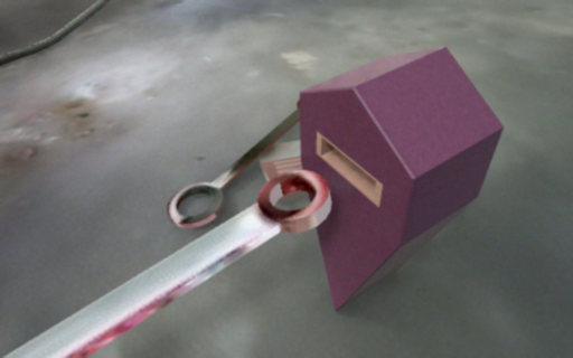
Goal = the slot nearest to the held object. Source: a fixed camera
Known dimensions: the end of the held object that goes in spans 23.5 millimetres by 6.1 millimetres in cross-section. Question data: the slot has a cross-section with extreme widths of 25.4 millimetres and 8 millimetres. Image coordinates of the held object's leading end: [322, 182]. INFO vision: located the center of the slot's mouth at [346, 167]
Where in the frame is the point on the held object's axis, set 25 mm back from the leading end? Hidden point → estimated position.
[260, 221]

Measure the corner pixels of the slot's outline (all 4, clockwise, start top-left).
[321, 136], [376, 181], [373, 200], [321, 155]

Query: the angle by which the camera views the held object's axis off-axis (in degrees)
66.8

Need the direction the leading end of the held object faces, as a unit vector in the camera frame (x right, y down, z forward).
[0.80, -0.49, 0.34]

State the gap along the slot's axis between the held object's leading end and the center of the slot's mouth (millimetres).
2.6

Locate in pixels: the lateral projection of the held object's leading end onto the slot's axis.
[340, 171]

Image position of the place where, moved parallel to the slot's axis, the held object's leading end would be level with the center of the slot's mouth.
[328, 179]

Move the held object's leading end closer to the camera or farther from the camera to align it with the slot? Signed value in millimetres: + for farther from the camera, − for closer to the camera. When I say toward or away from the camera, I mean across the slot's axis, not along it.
-14.0

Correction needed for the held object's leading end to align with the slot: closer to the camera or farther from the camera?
closer

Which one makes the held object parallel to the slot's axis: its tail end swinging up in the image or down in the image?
up

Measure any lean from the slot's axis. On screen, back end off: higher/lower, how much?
Lower, 4.2°

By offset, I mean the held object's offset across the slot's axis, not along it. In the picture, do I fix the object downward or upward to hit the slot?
Fix it upward in the picture.

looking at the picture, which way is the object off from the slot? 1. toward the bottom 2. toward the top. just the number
1

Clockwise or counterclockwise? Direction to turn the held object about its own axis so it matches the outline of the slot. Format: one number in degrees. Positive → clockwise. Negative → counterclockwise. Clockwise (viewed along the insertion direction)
7.9

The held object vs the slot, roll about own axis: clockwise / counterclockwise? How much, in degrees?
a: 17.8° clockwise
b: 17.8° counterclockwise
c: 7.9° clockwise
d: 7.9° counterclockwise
d

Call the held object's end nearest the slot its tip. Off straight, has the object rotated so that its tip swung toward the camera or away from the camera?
Toward the camera

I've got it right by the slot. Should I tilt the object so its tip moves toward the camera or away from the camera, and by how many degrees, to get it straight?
Tip away from the camera, 3.5°
